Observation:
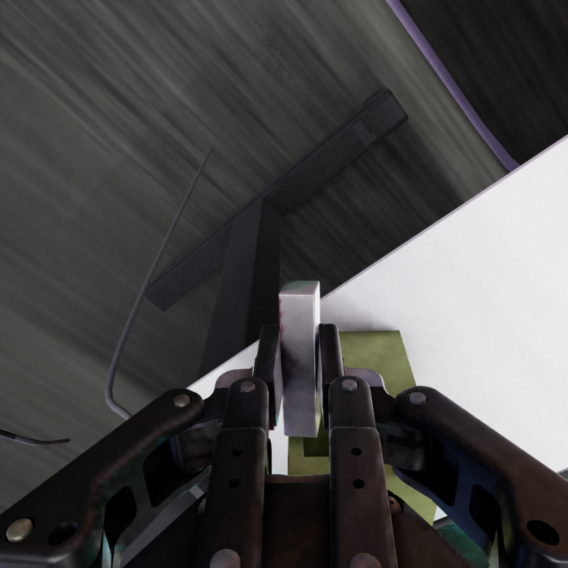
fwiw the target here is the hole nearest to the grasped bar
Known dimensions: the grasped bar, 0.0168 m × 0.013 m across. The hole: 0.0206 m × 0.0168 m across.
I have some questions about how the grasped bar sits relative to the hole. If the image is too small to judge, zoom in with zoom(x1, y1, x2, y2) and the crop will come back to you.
zoom(190, 300, 390, 500)
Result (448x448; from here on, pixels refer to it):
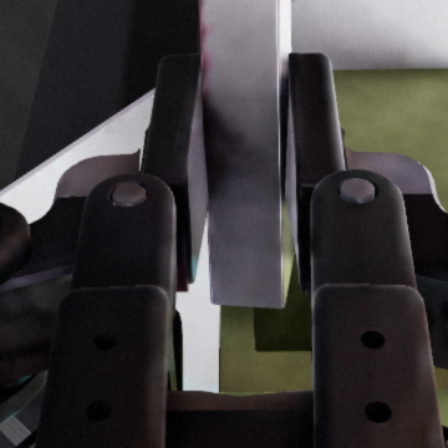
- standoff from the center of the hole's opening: 5.2 mm
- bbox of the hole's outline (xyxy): [252, 257, 352, 351]
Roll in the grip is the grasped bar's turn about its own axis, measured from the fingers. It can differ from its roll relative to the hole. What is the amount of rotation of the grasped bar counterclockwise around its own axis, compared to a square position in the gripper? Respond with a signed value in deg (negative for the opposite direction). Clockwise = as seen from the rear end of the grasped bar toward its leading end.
-8
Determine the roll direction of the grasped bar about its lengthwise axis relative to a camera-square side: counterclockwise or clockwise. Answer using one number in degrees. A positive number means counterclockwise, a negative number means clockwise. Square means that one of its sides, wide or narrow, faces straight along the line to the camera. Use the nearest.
-9
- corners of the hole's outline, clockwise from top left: (252, 258), (341, 257), (352, 350), (254, 351)
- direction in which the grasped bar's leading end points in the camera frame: [0.04, 0.95, 0.30]
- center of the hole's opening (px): (299, 302)
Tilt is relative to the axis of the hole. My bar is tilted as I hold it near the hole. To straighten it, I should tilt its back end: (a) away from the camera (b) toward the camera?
b
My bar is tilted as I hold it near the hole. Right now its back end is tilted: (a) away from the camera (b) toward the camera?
a
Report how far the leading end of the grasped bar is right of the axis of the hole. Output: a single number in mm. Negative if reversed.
-8.2
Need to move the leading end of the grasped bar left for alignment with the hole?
no
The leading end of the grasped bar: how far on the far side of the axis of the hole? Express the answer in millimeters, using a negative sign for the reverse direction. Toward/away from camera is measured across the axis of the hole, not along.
+0.5
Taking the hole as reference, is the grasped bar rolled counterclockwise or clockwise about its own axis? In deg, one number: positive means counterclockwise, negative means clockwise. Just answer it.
-9
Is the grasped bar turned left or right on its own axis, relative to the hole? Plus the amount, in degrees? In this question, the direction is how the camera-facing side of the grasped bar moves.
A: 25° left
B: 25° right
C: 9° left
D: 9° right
C
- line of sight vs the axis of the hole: 39°
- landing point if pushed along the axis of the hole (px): (254, 299)
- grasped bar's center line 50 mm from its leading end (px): (245, 18)
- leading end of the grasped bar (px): (253, 280)
